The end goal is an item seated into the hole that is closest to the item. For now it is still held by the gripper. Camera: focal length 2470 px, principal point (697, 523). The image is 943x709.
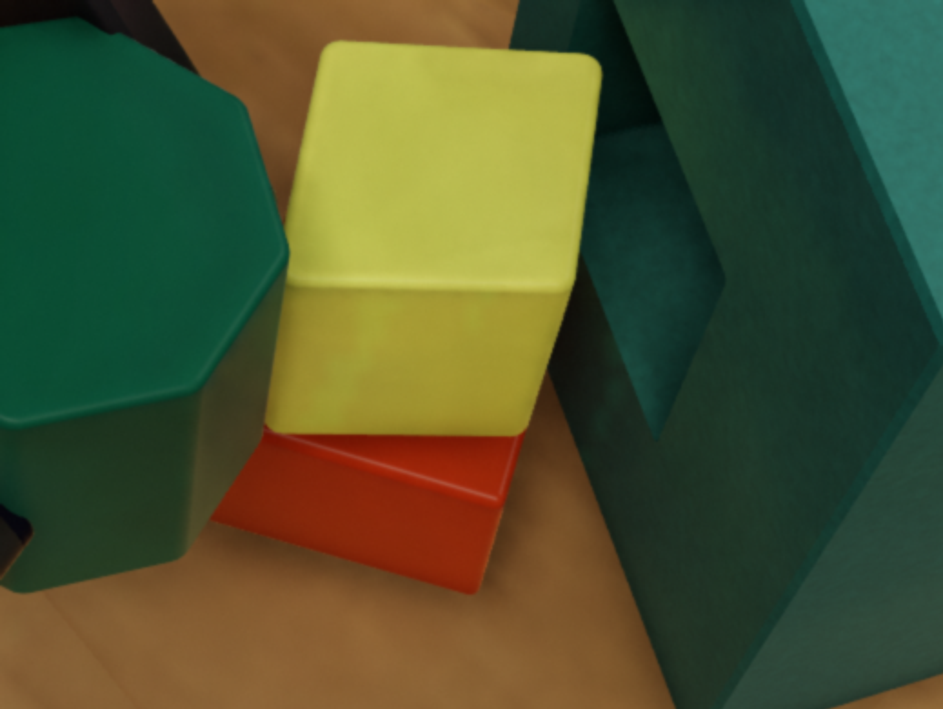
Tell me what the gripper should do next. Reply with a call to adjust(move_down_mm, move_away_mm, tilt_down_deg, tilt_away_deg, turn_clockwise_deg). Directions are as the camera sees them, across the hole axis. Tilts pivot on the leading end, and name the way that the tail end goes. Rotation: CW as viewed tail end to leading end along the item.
adjust(1.7, 20.8, 3, 1, 0)

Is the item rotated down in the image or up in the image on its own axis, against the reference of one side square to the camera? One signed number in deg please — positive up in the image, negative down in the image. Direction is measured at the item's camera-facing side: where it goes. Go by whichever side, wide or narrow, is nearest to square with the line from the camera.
+27.0
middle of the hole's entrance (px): (626, 209)
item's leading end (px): (256, 278)
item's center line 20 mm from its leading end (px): (37, 318)
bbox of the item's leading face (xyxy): [220, 82, 297, 452]
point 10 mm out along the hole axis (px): (537, 230)
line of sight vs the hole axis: 72.2 degrees
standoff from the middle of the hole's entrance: 43.1 mm
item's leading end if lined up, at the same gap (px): (227, 303)
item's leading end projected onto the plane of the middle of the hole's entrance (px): (685, 178)
